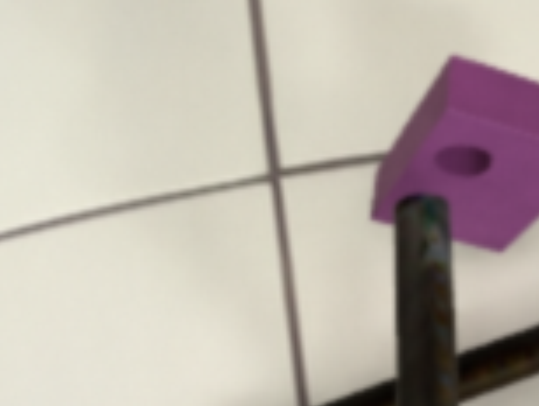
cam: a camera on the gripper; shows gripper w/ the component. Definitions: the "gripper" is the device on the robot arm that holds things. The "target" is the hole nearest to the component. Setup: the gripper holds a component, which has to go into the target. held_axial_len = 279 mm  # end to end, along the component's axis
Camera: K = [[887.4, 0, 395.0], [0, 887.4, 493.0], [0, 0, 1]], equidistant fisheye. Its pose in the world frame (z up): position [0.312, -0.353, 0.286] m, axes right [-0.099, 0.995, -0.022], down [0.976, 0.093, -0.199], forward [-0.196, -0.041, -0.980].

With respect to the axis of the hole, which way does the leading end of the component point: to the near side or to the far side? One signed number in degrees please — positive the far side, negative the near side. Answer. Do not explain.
5
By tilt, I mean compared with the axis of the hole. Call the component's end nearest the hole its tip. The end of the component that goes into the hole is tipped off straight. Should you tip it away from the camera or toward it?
toward
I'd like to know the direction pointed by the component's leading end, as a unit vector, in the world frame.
[-0.99, -0.11, -0.08]
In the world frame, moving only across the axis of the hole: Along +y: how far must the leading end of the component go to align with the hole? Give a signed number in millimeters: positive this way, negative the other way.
12
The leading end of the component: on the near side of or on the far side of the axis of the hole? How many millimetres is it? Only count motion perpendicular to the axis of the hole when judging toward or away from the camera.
5 mm to the far side
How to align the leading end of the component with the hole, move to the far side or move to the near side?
near side
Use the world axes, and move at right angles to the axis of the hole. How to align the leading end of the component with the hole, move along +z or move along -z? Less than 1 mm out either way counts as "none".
+z
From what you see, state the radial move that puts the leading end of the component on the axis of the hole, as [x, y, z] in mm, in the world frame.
[0.0, 11.9, 4.6]
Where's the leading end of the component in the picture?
[422, 209]
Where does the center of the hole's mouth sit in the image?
[464, 161]
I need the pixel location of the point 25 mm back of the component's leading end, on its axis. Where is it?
[424, 276]
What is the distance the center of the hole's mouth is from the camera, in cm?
29.1 cm
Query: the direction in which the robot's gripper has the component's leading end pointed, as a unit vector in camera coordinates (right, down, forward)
[-0.01, -0.96, 0.28]
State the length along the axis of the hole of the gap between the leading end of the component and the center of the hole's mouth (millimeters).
17
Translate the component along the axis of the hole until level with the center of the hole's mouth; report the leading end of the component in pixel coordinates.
[427, 165]
